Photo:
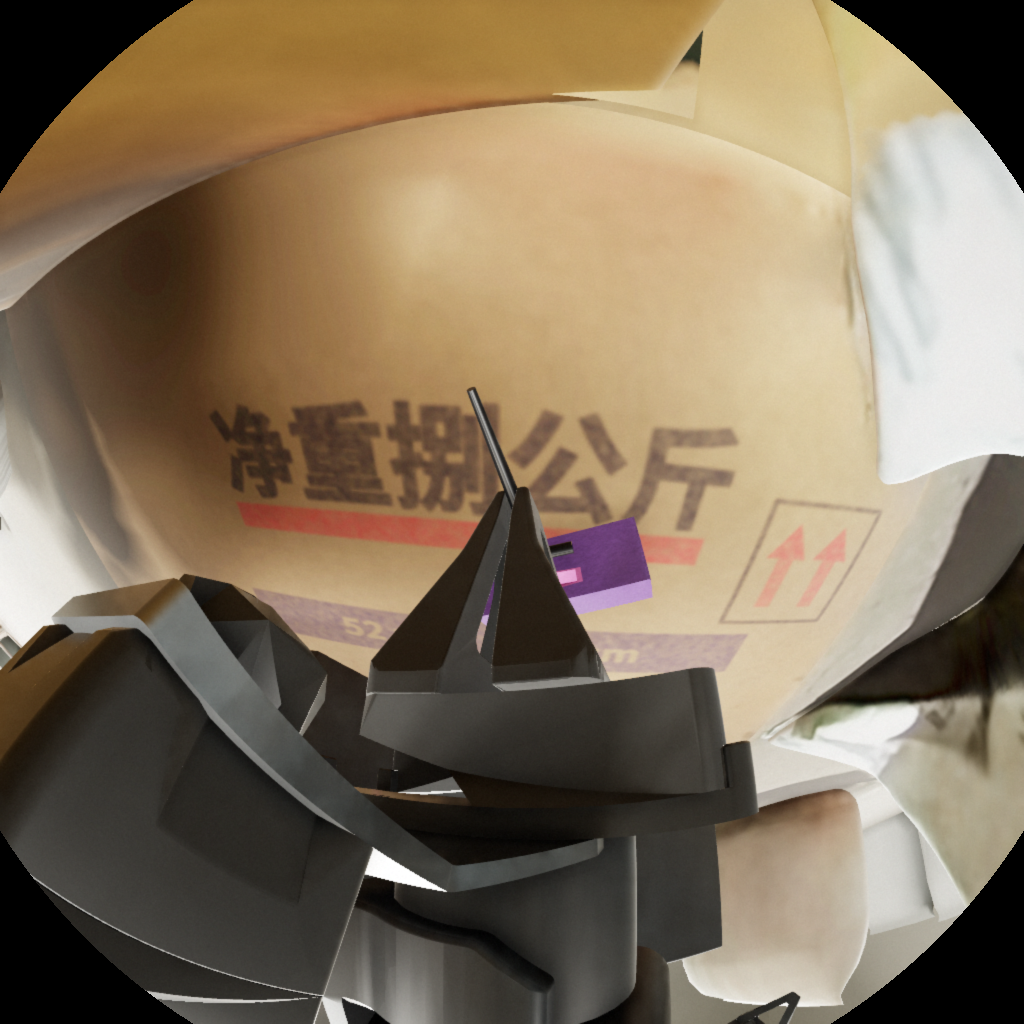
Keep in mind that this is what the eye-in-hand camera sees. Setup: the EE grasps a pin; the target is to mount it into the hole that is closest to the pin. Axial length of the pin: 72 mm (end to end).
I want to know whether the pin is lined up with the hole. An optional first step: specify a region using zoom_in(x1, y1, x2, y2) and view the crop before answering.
zoom_in(390, 370, 680, 660)
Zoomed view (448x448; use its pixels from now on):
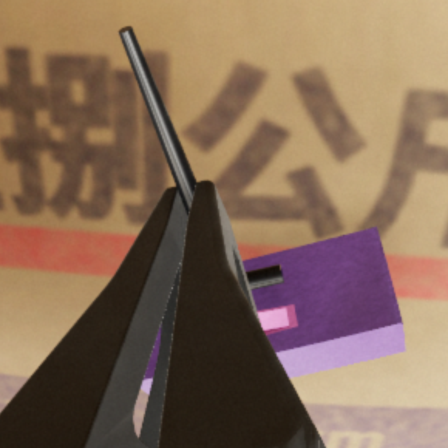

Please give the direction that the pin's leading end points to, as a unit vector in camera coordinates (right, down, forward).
[0.30, 0.74, 0.61]

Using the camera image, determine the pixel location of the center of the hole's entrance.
(237,328)

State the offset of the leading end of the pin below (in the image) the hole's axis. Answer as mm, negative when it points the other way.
1.3

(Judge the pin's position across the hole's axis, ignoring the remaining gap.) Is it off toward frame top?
No

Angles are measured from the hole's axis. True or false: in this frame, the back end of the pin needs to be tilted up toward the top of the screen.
False

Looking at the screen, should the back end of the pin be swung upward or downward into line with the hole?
downward

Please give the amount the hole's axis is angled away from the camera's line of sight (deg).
28.2°

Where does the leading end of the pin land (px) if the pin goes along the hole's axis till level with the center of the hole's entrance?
(253,330)

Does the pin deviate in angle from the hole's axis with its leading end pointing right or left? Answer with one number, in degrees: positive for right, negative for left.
-0.9

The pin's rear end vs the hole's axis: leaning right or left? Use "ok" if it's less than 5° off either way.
ok

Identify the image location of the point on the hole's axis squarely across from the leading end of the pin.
(211,290)

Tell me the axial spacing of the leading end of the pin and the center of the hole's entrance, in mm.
24.6 mm

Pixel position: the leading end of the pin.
(229,292)

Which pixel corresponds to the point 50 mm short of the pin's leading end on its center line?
(163,126)
